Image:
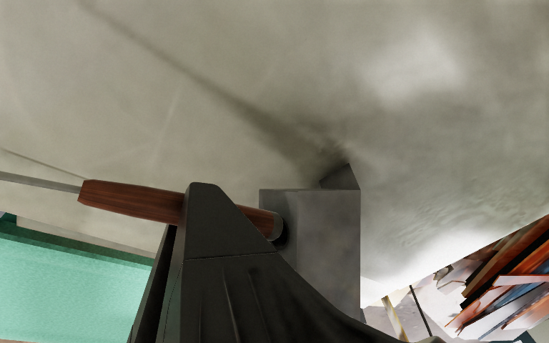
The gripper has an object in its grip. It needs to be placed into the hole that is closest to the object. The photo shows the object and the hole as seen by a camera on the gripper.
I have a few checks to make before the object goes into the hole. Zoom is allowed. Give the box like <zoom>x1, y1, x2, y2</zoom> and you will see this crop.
<zoom>230, 180, 330, 280</zoom>
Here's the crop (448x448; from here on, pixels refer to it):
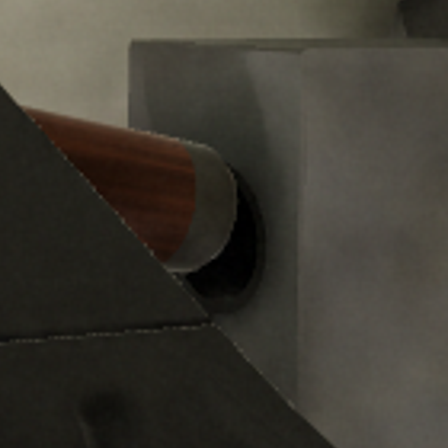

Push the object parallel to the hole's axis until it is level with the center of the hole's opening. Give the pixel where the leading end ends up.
(239, 206)

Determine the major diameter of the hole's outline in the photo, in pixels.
131

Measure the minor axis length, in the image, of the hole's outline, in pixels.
83

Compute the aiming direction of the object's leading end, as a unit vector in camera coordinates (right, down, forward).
[0.78, 0.26, 0.56]

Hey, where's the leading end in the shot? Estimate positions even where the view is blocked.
(206, 210)

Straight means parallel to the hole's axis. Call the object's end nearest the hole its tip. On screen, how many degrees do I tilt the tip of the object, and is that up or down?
14°, up

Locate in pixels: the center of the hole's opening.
(213, 235)

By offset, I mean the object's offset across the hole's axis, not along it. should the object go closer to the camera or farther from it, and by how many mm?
farther from the camera, 4.5 mm

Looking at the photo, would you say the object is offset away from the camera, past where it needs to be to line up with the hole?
No

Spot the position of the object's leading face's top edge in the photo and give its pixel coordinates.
(209, 151)

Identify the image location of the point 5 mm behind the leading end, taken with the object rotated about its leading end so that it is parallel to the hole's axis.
(166, 216)

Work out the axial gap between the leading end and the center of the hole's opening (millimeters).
4.2

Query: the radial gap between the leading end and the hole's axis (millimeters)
5.1
